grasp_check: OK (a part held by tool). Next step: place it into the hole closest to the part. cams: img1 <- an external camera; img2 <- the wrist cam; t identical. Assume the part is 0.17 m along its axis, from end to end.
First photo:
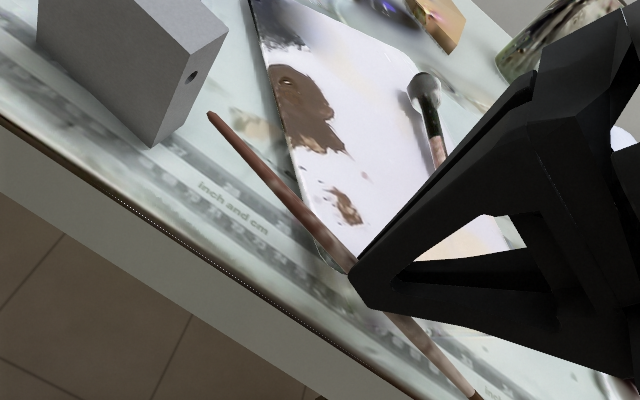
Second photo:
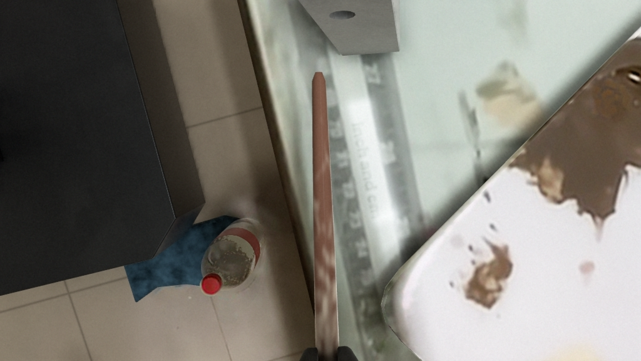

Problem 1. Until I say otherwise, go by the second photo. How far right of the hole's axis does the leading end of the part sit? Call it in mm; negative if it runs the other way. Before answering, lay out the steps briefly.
Leading end at [318, 72], hole at [342, 15]
Gap along the axis ≈ 12.0 mm
Pushed straight in, it lands at [317, 17]
Its miss has a component of 24.9 px left
Scale that way ≈ 4.5 px/mm
Offset = 24.9 / 4.5 = 5.5 mm
So: -5.5
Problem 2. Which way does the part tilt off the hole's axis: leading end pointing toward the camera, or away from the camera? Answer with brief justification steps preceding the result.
If it were straight, the part would be seen about 79° from end-on
It's seen about 84° from end-on
Its rear end leans 84 - 79 = 5° away from the camera, so its leading end points toward the camera
So: Toward
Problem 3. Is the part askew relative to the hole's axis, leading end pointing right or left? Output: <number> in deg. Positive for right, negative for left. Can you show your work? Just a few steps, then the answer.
Leading end at [318, 72]
50 mm back along its center line: [325, 281]
If it were straight, that would be at [323, 288]
The difference has a component of 1.5 px right
At about 4.14 px/mm, that's 1.5 / 4.14 = 0.4 mm
Its rear end leans asin(0.4 / 50) = 0° that way
So: 0
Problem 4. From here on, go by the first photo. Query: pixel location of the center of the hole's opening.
[191, 77]
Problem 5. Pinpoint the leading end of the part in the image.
[208, 112]
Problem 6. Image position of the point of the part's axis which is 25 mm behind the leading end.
[263, 170]
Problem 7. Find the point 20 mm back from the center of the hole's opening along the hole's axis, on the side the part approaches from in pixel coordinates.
[237, 121]
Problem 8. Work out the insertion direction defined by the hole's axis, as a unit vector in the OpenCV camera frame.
[-0.72, -0.69, -0.06]
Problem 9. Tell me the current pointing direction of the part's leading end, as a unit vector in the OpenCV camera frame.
[-0.67, -0.73, -0.12]
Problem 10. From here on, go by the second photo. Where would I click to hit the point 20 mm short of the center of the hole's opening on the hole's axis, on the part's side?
[343, 106]
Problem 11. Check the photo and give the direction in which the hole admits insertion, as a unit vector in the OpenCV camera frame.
[-0.02, -1.00, -0.08]
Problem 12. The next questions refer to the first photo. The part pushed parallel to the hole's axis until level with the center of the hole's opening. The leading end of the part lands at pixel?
[179, 85]
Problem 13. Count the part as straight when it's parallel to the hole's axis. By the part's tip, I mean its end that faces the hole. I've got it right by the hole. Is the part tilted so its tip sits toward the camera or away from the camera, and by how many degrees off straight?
Tip toward the camera, 4°
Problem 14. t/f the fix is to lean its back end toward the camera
true
